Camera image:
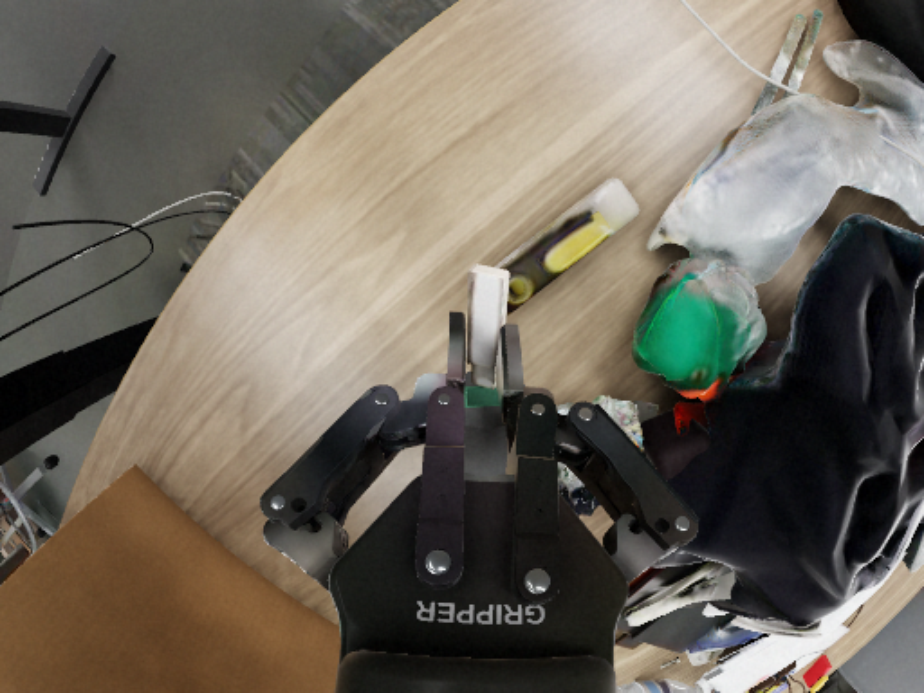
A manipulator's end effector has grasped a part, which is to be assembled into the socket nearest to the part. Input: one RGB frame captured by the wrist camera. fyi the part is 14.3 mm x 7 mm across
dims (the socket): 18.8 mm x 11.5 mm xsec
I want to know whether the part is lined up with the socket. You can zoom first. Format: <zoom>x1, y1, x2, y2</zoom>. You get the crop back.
<zoom>410, 260, 600, 450</zoom>
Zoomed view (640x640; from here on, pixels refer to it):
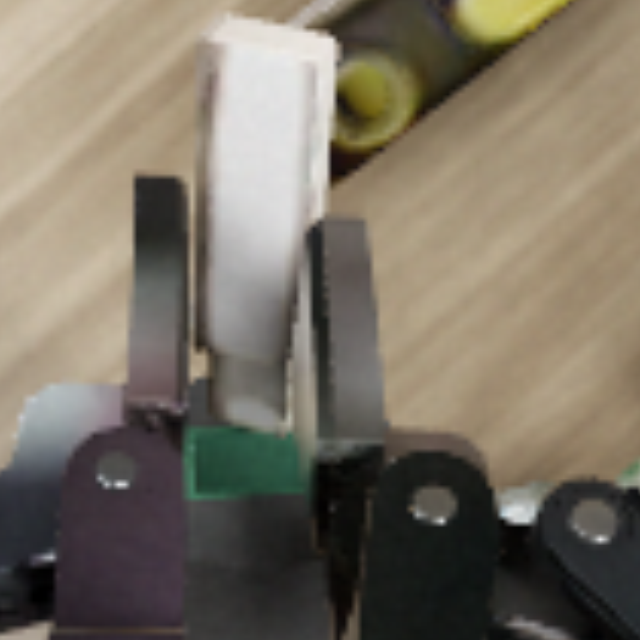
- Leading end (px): [251, 417]
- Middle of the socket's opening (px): [261, 460]
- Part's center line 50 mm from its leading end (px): [268, 98]
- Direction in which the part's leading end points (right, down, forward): [-0.01, 0.78, 0.63]
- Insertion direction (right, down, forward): [0.03, 0.79, 0.61]
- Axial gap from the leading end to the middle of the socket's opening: 8 mm
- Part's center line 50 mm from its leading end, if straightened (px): [251, 94]
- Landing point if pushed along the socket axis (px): [250, 460]
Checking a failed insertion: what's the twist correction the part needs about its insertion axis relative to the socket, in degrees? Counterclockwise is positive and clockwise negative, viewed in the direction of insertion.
24°
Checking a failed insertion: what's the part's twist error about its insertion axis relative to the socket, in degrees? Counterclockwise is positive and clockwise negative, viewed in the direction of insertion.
-24°
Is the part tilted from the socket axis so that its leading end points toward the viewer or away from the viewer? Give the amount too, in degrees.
Away, 1 deg
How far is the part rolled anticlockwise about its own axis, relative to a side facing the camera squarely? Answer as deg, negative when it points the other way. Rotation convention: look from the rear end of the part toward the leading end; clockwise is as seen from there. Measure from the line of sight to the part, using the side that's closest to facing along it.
-19
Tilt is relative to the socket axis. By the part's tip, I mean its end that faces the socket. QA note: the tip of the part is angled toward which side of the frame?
Left
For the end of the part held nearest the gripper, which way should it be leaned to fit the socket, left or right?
left
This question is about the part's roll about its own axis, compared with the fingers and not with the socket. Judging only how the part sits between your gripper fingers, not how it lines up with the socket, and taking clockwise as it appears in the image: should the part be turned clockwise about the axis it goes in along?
No
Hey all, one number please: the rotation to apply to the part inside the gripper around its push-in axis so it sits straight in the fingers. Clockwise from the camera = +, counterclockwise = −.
-21°
